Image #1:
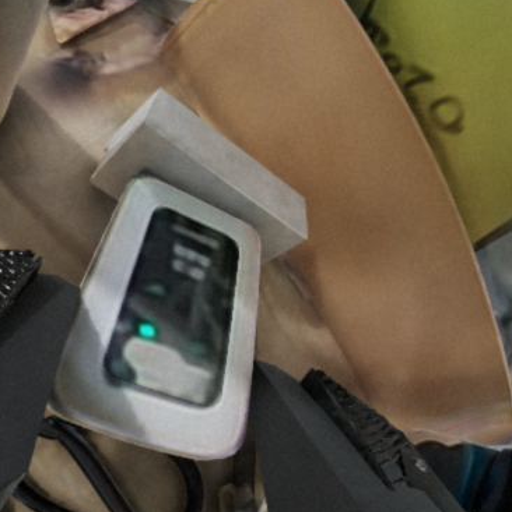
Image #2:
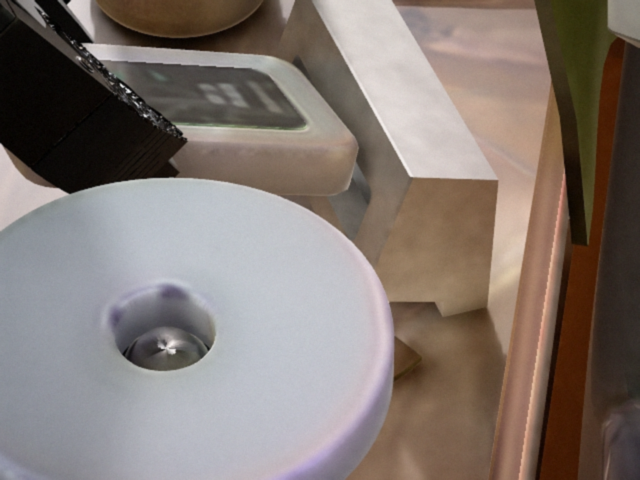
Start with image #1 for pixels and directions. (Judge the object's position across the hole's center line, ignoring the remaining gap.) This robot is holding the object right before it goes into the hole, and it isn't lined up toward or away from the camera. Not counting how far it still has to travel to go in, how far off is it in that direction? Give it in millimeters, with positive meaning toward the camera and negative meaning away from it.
+6.4 mm
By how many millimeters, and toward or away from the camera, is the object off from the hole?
6.4 mm toward the camera.
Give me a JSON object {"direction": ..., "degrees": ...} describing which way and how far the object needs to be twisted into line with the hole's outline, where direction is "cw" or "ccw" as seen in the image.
{"direction": "cw", "degrees": 11}
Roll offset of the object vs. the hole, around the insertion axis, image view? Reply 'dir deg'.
ccw 11
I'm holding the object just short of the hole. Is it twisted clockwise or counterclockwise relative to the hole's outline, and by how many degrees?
Counterclockwise, 11 degrees.
